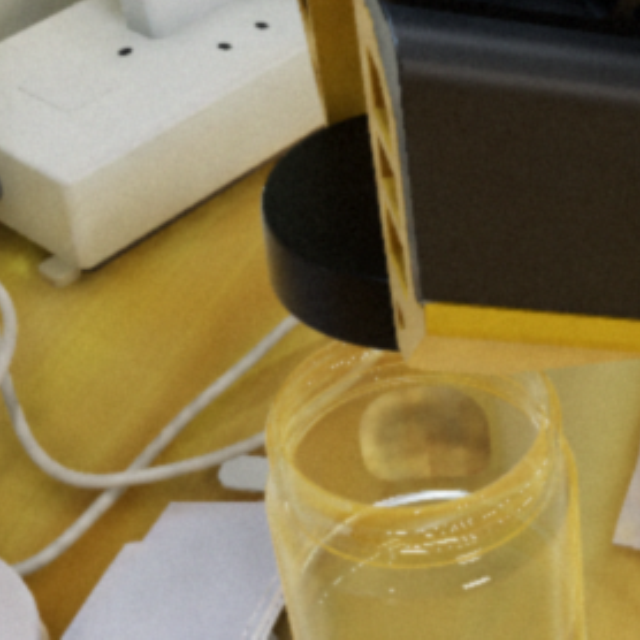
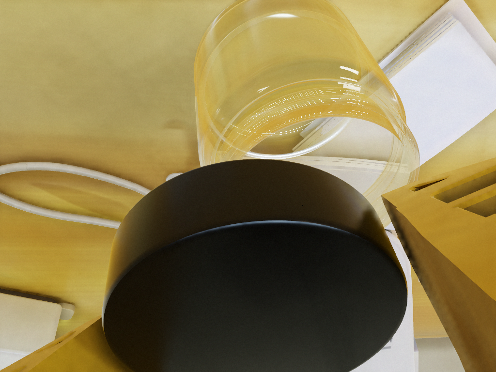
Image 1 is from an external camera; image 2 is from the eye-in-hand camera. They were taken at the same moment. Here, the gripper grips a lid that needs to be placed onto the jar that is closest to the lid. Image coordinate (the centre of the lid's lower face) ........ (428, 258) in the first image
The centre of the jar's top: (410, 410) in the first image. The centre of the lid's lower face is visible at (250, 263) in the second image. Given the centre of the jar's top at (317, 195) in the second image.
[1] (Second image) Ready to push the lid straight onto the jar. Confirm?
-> No. Tilt the lid's tail end 3° to the far side, pivoting on its leading end. Shift the lid 16 mm right and 4 mm to the far side. Then push it straight on.
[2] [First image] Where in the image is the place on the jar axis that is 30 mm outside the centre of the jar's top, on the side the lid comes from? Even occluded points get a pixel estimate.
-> (389, 253)
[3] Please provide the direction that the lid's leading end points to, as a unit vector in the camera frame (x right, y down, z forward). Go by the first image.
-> [0.09, 0.83, 0.56]
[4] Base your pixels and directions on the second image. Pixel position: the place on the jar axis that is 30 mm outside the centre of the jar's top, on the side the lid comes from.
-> (359, 320)
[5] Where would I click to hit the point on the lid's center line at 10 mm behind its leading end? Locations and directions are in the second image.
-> (256, 310)
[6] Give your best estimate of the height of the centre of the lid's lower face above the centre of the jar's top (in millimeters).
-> 17 mm
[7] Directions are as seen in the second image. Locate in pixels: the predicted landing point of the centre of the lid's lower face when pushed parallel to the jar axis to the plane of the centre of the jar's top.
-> (240, 199)
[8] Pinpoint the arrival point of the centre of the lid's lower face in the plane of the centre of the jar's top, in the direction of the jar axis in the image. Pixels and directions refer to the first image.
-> (437, 341)
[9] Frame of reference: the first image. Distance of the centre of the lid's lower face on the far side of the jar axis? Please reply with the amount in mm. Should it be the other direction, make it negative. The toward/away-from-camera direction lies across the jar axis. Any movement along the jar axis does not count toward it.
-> +16
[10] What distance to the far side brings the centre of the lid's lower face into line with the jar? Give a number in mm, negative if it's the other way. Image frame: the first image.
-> -16
